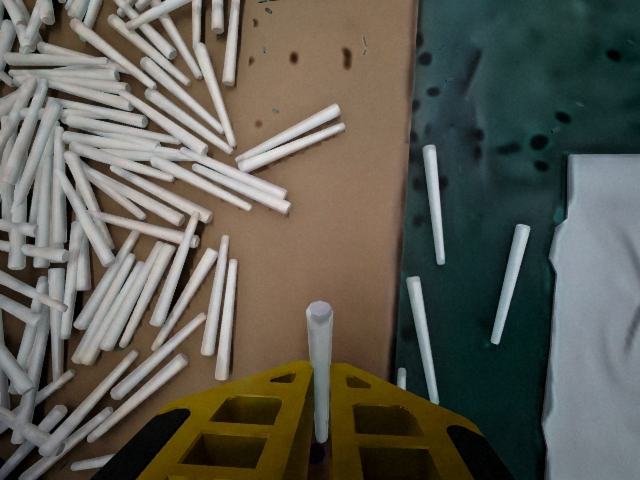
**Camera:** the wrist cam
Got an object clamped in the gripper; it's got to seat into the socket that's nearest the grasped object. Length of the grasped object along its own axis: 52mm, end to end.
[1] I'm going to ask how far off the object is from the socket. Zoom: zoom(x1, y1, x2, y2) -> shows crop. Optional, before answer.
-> zoom(240, 340, 370, 470)
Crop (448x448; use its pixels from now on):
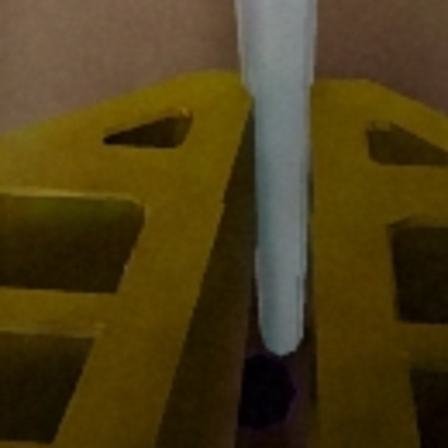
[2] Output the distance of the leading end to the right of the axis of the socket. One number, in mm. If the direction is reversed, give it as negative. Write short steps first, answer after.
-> Leading end at x=281, y=339, socket at x=257, y=391
Gap along the axis ≈ 1.0 mm
Pushed straight in, it lands at x=281, y=347
Its miss has a component of 25.8 px right
Scale that way ≈ 11.9 px/mm
Offset = 25.8 / 11.9 = 2.2 mm
So: 2.2
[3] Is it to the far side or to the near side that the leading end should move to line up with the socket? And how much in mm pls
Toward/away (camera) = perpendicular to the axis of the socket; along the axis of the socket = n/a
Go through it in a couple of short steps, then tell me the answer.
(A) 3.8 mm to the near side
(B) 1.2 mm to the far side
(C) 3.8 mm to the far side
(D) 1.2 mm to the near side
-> Leading end at x=281, y=339, socket at x=257, y=391
Gap along the axis ≈ 1.0 mm
Pushed straight in, it lands at x=281, y=347
Its miss has a component of 43.4 px to the far side
Scale that way ≈ 11.53 px/mm
Offset = 43.4 / 11.53 = 3.8 mm
So: A
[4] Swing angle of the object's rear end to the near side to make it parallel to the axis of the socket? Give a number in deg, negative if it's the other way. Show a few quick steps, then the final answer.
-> If it were straight, the object would be seen about 34° from end-on
It's seen about 29° from end-on
Its rear end leans 34 - 29 = 5° to the near side, so its leading end points to the far side
So: -5
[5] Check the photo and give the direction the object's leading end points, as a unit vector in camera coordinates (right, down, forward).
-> [0.01, 0.84, 0.54]
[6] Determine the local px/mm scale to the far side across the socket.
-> 11.9
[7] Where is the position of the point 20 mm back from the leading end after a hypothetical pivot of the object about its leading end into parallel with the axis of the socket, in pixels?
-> x=278, y=176
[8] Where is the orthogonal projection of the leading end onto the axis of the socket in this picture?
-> x=257, y=384
